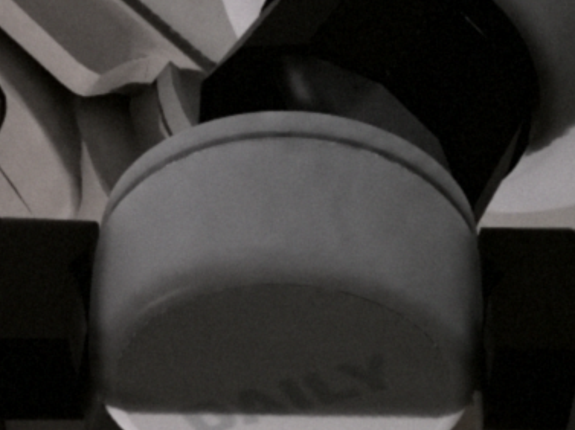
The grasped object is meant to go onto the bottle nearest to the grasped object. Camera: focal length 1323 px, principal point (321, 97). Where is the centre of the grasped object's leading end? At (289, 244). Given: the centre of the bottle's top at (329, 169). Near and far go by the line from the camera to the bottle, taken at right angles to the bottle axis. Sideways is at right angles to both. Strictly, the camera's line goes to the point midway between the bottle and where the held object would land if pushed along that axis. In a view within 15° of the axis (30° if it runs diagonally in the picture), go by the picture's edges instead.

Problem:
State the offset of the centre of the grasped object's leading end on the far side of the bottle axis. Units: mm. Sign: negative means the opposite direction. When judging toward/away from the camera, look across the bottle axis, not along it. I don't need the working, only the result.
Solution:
2.2
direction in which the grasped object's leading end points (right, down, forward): [0.01, -0.68, 0.74]
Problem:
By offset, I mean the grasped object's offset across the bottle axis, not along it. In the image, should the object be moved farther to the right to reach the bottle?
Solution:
No
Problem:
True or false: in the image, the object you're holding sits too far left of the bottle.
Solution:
False
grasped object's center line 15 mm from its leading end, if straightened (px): (220, 345)
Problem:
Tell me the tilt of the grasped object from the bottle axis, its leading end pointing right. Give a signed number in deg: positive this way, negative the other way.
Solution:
-23.8
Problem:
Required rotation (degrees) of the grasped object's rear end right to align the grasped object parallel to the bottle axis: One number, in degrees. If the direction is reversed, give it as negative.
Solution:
-23.8
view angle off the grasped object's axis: 48.9 degrees
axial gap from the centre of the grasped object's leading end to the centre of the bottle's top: 10.0 mm
